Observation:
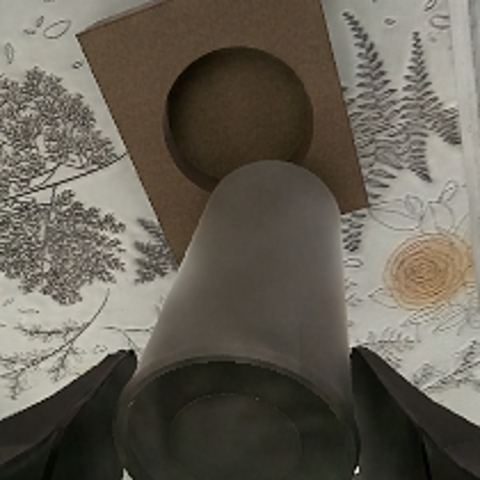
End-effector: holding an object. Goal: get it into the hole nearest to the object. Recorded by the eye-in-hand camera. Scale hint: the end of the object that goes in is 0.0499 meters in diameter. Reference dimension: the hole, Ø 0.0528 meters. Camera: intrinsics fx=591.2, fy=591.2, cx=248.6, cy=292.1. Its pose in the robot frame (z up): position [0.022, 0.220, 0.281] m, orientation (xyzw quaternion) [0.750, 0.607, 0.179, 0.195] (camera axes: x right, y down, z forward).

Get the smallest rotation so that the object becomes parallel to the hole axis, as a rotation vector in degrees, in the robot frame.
[-8, 1, 0]
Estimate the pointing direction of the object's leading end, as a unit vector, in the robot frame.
[0.02, 0.14, -0.99]
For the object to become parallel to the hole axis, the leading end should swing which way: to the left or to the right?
Left
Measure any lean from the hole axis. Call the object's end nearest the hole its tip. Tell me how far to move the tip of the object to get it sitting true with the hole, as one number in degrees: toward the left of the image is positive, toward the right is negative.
8°
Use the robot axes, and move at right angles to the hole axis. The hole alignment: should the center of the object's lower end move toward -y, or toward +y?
-y
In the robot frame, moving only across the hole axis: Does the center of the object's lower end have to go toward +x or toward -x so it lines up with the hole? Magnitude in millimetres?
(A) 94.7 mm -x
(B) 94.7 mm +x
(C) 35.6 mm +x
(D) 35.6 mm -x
D
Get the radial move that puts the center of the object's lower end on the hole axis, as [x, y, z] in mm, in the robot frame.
[-35.6, -5.0, 0.0]
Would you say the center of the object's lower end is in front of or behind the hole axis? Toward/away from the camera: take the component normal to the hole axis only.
Behind
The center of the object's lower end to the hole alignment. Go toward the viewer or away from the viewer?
Toward
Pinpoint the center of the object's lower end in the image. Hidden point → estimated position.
(272, 224)
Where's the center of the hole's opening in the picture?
(238, 127)
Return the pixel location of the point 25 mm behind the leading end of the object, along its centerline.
(267, 255)
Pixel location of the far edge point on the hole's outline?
(248, 197)
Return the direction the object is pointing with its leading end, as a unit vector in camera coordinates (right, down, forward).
[0.10, -0.51, 0.85]
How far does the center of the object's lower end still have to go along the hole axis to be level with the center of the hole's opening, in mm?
Can't tell exactly from this far: roughly 0 to 19 mm. A closer look would help.
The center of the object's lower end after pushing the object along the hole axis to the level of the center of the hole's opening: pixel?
(271, 216)
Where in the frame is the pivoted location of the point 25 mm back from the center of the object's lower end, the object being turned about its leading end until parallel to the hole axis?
(277, 255)
